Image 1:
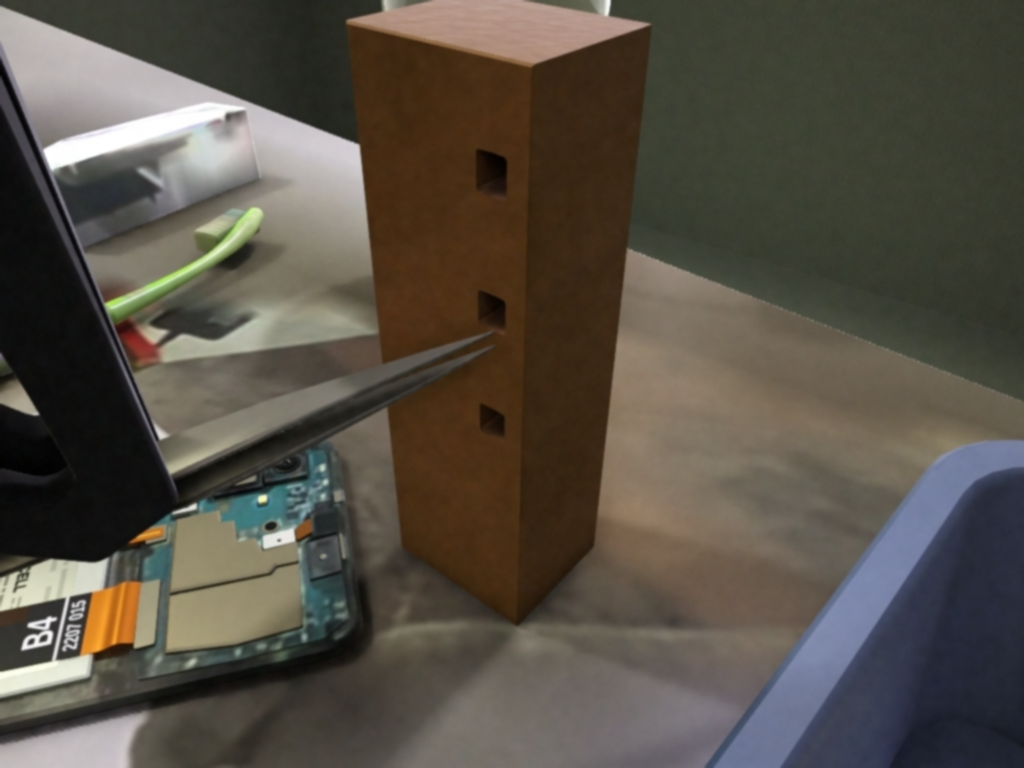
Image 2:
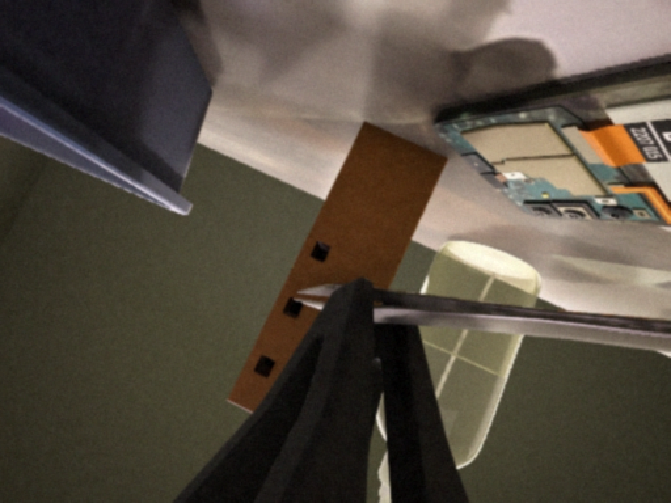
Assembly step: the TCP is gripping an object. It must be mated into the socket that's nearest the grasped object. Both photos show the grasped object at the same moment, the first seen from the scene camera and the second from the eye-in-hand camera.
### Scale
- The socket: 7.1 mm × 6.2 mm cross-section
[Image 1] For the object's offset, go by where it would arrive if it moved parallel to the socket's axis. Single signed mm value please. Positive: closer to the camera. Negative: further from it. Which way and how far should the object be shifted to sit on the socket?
2.5
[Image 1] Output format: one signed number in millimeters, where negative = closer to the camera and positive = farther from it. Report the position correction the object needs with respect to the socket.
-2.5
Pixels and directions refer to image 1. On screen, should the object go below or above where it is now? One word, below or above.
above
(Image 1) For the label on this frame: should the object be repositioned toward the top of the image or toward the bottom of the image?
Top
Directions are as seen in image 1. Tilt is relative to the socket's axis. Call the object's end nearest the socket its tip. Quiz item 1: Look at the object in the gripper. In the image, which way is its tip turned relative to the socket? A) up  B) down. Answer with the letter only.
B
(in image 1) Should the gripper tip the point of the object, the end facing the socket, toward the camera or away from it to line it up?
Away from it
